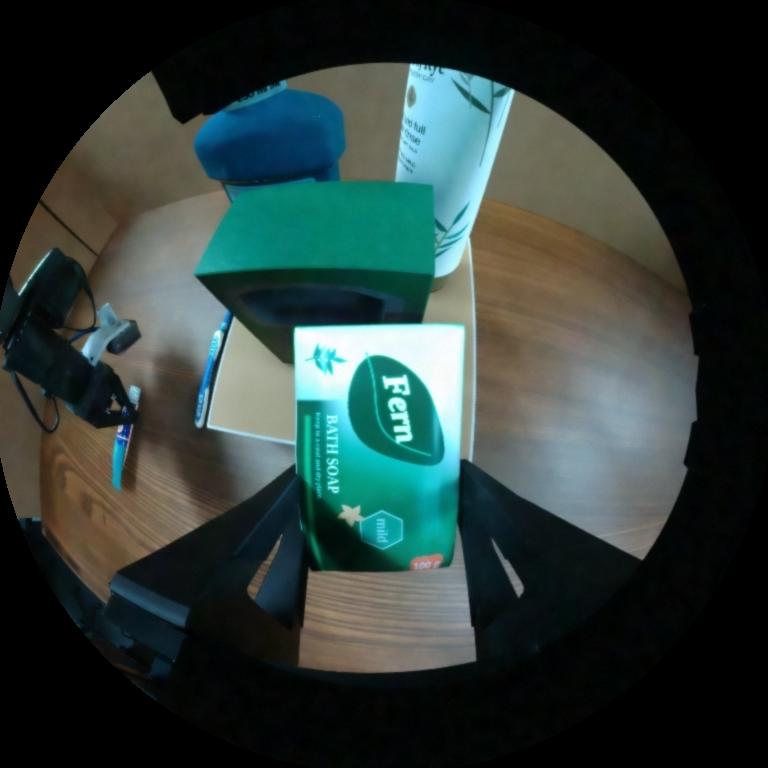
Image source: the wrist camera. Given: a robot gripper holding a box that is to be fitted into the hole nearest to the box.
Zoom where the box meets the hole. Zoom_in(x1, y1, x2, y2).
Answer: zoom_in(140, 290, 580, 730)
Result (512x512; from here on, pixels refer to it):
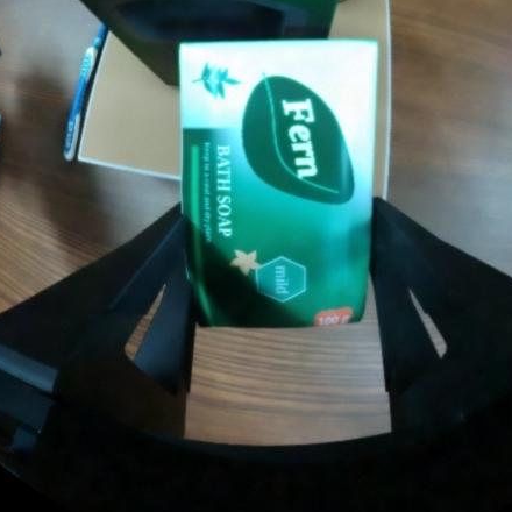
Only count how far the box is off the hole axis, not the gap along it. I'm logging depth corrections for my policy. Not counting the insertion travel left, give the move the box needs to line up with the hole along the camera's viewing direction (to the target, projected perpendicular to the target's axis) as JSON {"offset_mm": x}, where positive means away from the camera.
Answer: {"offset_mm": 8.0}
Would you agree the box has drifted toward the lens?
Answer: Yes
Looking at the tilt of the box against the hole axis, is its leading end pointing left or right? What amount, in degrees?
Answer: Left, 8 degrees
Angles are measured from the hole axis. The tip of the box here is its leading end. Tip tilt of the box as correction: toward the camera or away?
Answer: As correction, the tip should be tilted 11° away from the camera.
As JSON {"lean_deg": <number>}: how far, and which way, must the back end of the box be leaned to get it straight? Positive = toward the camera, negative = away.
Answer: {"lean_deg": 11}
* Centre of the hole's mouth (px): (201, 22)
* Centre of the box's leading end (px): (279, 44)
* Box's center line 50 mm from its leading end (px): (282, 209)
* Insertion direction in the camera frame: [0.09, -0.96, 0.25]
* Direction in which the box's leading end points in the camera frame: [-0.01, -1.00, 0.03]
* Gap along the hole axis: 7.3 mm
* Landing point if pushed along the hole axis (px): (282, 23)
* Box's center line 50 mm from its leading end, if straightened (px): (262, 216)
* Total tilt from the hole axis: 14 degrees
